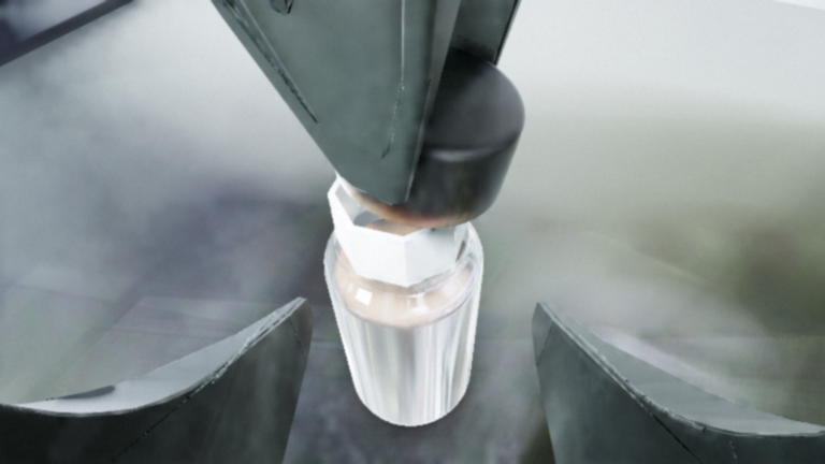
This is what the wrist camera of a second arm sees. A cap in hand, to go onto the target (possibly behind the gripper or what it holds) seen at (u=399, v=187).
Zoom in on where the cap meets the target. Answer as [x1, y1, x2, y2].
[270, 0, 590, 320]
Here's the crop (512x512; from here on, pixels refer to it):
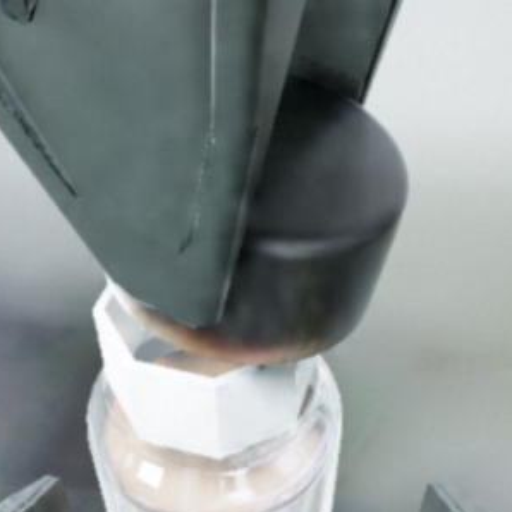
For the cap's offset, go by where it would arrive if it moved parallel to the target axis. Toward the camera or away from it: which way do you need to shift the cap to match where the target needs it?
Toward
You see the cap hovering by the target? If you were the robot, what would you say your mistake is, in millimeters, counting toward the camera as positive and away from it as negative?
-2.2 mm
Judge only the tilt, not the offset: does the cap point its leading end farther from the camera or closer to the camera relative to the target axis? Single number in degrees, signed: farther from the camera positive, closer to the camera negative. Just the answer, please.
1
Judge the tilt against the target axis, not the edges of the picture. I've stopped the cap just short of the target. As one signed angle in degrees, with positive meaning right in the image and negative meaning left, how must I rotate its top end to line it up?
-10°
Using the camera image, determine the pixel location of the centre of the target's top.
(208, 299)
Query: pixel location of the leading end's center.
(238, 263)
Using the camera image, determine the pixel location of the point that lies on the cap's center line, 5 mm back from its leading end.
(244, 235)
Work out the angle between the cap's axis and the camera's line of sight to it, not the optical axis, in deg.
48°
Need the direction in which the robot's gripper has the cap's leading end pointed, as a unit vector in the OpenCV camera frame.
[-0.15, 0.64, 0.75]
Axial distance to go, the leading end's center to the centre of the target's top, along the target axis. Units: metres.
0.0045 m
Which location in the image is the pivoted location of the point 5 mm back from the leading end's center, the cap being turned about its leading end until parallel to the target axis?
(238, 234)
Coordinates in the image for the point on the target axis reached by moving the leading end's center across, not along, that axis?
(206, 275)
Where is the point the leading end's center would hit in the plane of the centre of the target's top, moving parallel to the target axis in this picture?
(239, 287)
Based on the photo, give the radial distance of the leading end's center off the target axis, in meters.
0.0049 m
